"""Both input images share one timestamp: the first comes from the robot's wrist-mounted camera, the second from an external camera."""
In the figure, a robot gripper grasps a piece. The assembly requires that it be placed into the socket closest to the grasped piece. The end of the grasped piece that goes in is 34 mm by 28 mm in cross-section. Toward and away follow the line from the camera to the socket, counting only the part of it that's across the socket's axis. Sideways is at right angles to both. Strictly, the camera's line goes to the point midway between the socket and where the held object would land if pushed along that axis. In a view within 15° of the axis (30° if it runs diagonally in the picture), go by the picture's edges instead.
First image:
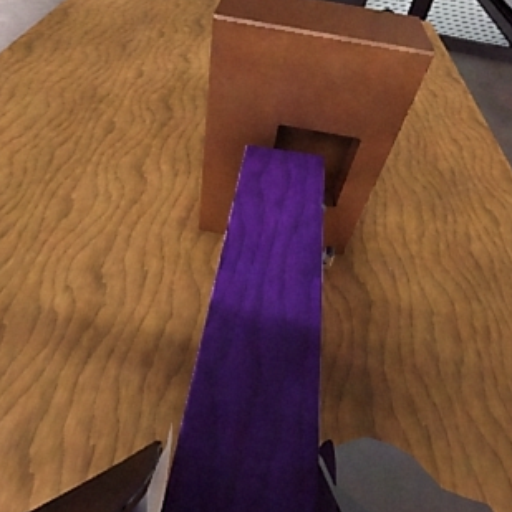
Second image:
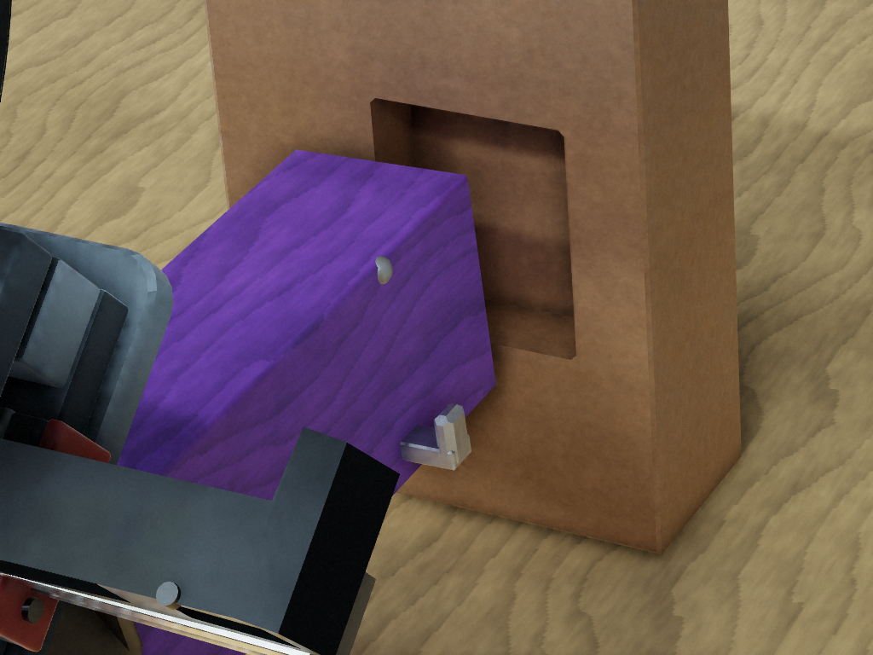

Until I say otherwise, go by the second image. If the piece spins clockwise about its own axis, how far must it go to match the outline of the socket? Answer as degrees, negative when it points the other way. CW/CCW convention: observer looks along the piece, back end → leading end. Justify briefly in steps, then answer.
Across its leading end, its midline runs from [380, 159] to [412, 370]
Matched to the socket, that would run from [385, 159] to [407, 369]
So it's rolled about 3° anticlockwise
Answer: +3

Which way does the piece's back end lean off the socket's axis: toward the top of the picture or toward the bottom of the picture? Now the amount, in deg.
1 degree down

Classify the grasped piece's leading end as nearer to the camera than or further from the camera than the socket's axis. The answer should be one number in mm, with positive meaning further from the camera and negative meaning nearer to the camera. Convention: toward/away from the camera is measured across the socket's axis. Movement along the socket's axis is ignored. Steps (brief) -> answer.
The second image: leading end at [397, 266], socket at [473, 229]
The first image: leading end at [279, 182], socket at [308, 169]
Let g be the gap along the axis, d the offset away from the second image's camera, and s the offset downward in the second image
s ≈ -3.7 mm
In the second image it looks 11.2 mm out along the axis: 0.64 g + 0.77 d = 11.2
In the first image it looks -11.0 mm across the axis (right is positive): -0.81 d + 0.58 s = -11.0
Solving: g = 4.3 mm, d = 10.9 mm
Answer: +10.9

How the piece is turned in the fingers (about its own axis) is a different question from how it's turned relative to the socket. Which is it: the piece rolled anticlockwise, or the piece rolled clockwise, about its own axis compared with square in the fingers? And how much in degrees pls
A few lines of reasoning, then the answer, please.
Across its leading end, its midline runs from [380, 159] to [412, 370]
Square in the fingers, that would run from [386, 160] to [407, 369]
So it's rolled about 3° anticlockwise
Answer: 3 degrees anticlockwise

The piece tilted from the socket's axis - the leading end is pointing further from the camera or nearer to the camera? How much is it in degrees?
2 degrees nearer

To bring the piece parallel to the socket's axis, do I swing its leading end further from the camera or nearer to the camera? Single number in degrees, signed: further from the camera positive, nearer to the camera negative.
+2
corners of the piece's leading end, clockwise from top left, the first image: [246, 143], [325, 154], [308, 217], [240, 206]
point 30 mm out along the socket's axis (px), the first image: [307, 228]
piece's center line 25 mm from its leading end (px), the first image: [272, 233]
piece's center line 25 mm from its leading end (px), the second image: [305, 356]
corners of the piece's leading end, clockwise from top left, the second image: [294, 146], [470, 172], [499, 386], [328, 355]
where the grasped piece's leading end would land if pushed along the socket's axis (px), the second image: [412, 252]
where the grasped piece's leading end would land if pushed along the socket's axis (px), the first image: [280, 175]

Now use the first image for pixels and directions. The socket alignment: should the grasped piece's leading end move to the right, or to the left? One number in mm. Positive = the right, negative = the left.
+10.8
